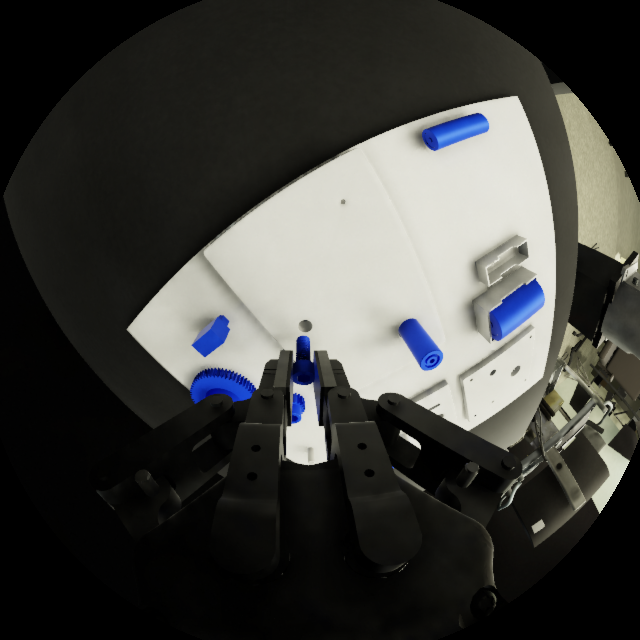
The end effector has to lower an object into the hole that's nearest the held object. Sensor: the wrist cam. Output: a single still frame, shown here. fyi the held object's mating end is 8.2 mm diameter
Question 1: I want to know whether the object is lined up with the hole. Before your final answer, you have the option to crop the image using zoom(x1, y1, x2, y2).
zoom(260, 280, 360, 380)
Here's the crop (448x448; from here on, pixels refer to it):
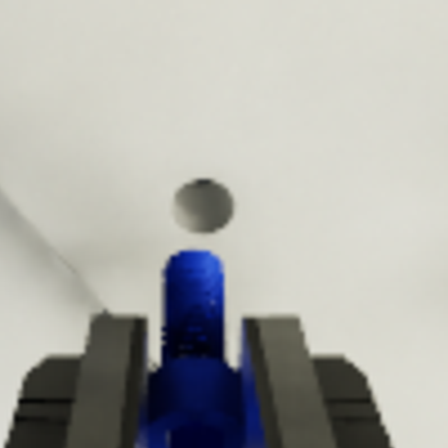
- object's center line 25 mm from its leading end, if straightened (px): [198, 392]
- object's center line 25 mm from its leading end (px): [195, 418]
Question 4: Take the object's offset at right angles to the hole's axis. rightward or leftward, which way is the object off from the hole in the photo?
leftward
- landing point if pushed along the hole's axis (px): [191, 226]
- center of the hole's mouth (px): [202, 207]
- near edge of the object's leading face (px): [192, 247]
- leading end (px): [193, 269]
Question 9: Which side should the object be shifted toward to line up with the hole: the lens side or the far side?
the lens side
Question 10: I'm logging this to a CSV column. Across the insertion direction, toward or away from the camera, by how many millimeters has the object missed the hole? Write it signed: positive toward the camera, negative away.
-3.1
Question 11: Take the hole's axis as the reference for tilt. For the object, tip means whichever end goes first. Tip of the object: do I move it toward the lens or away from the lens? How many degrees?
Away from the lens, 11°
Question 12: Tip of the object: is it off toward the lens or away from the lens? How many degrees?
Toward the lens, 11°
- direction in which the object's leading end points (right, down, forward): [-0.06, -0.65, 0.76]
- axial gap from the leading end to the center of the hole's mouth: 10.8 mm
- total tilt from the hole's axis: 11°
